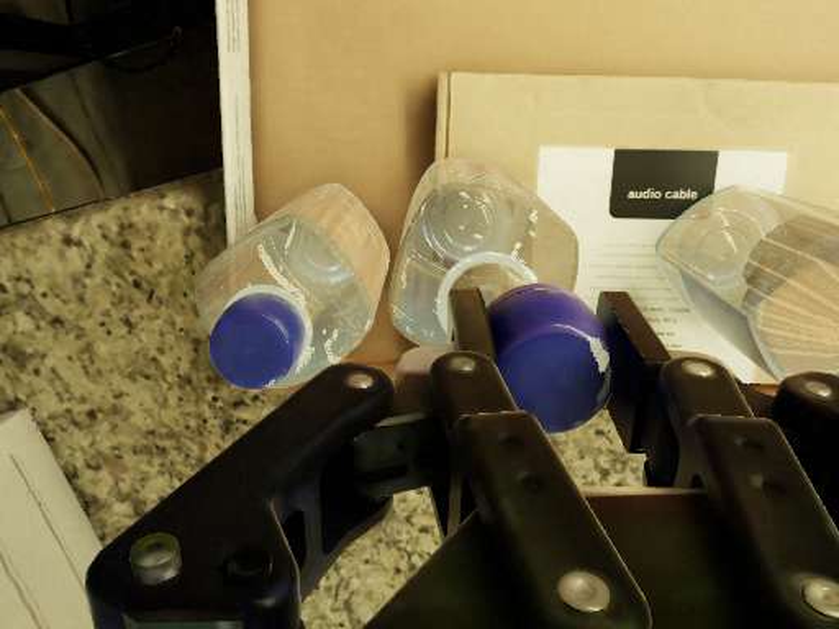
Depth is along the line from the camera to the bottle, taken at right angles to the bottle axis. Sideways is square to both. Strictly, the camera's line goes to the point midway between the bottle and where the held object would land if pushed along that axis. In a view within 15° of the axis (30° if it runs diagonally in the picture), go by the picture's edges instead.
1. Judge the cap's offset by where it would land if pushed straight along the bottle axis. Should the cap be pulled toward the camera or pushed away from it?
pushed
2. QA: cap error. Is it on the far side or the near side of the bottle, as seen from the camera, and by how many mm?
Near side, 4.0 mm
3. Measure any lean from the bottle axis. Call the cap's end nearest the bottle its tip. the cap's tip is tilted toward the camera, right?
yes
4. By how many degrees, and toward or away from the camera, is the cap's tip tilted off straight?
9 degrees, toward the camera.
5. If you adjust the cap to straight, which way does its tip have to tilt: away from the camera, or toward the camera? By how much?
Away from the camera, 9 degrees
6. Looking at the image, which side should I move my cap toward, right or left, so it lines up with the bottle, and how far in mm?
Left, 8.5 mm
